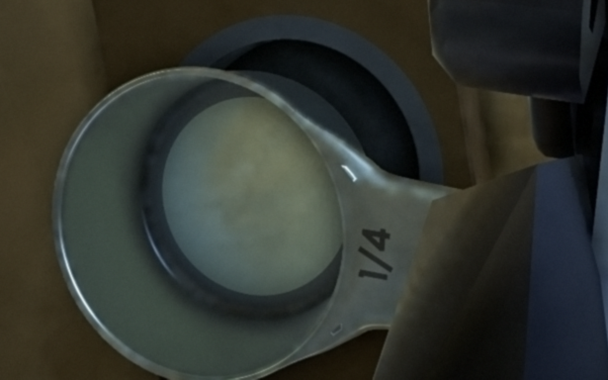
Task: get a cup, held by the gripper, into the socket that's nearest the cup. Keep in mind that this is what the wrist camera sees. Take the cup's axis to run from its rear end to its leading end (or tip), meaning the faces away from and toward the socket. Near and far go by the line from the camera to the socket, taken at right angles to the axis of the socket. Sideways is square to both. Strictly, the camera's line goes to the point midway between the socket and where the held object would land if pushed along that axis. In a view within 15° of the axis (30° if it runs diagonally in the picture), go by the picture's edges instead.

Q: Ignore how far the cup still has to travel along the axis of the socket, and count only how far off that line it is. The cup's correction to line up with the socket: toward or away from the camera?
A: Toward
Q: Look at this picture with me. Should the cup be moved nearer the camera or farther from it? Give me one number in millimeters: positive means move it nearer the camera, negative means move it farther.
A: +9 mm
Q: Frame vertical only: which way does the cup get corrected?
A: Toward the top
